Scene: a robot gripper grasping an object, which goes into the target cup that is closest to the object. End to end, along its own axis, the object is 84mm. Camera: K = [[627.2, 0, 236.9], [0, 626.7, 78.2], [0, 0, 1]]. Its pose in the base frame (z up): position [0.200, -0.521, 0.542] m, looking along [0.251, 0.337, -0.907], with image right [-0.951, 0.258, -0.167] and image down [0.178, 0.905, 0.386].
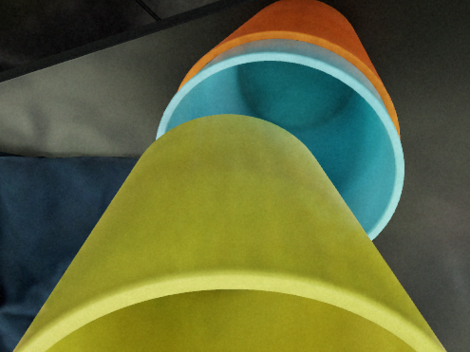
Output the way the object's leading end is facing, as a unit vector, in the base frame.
[0.19, 0.01, -0.98]
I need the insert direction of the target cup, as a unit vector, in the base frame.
[0.00, 0.00, -1.00]
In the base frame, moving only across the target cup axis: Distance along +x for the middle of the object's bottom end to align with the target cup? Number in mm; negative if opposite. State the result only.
-9.2
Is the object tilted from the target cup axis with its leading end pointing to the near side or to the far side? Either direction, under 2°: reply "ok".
Far side
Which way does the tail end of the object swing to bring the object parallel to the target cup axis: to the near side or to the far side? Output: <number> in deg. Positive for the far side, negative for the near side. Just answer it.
6
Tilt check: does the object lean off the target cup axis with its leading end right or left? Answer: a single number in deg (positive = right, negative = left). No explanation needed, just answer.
-10
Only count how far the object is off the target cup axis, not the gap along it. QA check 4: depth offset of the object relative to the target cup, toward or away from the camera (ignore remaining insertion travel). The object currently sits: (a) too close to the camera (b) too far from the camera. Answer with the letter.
a
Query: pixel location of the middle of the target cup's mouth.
[275, 170]
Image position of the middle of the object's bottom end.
[227, 204]
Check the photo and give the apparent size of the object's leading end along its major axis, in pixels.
200 px
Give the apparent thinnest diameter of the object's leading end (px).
175 px
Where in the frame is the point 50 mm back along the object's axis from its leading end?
[228, 333]
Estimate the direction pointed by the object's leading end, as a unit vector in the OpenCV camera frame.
[-0.02, -0.33, 0.94]
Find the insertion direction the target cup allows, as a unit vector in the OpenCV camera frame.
[0.17, -0.39, 0.91]
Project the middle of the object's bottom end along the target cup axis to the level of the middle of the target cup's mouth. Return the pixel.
[242, 158]
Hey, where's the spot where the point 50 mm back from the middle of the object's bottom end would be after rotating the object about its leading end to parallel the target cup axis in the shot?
[183, 342]
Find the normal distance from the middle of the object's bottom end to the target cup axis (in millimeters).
10.9 mm
